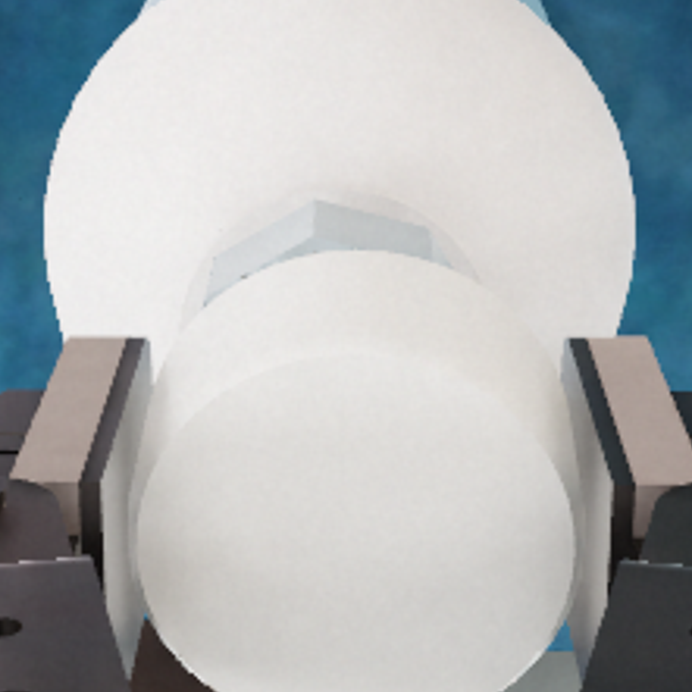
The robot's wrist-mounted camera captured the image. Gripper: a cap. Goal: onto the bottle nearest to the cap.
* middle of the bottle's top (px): [335, 388]
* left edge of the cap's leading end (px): [145, 444]
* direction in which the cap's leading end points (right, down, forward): [0.06, -0.46, 0.89]
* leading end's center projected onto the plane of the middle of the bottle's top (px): [357, 349]
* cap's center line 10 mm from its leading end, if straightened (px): [357, 492]

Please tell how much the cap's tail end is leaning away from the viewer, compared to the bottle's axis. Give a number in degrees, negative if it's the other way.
6

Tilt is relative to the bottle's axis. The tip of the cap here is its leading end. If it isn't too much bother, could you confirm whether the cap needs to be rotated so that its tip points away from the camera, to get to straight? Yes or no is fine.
Yes

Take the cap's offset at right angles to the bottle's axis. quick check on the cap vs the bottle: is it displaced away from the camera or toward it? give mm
toward the camera, 4.0 mm

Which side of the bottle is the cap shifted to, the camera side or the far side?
The camera side, 4.0 mm.

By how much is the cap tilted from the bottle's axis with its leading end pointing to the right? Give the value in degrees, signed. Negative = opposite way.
1

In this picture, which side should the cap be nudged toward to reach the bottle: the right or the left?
It should be nudged toward the left.
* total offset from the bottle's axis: 4.5 mm
